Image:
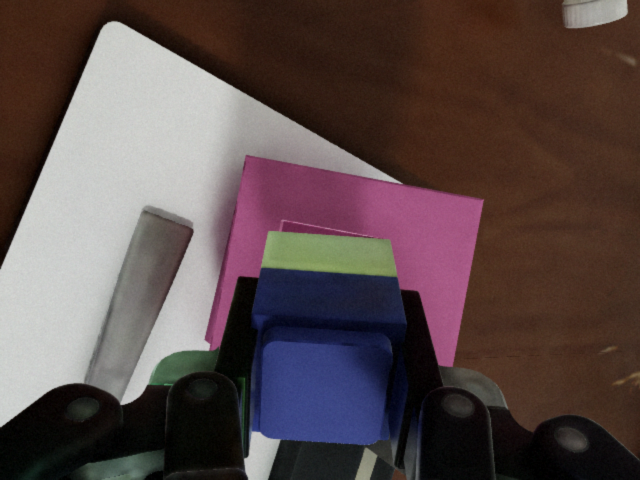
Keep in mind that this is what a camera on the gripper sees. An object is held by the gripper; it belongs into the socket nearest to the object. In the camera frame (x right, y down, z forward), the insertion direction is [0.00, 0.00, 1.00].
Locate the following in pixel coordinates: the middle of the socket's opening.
(323, 280)

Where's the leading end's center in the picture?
(324, 287)

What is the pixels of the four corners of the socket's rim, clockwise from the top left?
(281, 219), (384, 238), (365, 342), (261, 322)

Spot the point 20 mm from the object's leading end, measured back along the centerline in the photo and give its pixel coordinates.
(324, 329)

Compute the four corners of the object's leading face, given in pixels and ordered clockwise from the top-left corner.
(268, 230), (390, 238), (376, 339), (264, 331)

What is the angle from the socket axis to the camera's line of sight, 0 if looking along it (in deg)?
4

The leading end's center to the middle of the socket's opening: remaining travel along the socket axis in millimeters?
Unclear when looking along the axis: probably 12 to 32 mm. A side view would help.

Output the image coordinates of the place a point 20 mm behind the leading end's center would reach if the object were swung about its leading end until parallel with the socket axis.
(325, 293)

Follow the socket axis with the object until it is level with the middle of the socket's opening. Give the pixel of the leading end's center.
(324, 281)

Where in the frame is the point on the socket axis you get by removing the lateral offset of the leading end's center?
(323, 286)

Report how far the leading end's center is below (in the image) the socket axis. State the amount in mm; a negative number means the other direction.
0.1

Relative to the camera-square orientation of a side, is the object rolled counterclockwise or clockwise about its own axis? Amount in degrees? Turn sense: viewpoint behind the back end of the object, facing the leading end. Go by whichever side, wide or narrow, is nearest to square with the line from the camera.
4° clockwise

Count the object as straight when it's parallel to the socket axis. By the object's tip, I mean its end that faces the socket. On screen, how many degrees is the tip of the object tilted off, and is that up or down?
26°, up

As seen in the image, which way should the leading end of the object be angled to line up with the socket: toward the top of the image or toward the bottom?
bottom

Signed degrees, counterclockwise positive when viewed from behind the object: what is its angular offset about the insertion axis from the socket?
+6

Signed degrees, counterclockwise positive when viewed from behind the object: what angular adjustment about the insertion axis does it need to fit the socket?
-6

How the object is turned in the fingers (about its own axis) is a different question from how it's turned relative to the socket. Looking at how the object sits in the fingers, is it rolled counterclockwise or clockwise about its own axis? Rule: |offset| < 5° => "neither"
neither
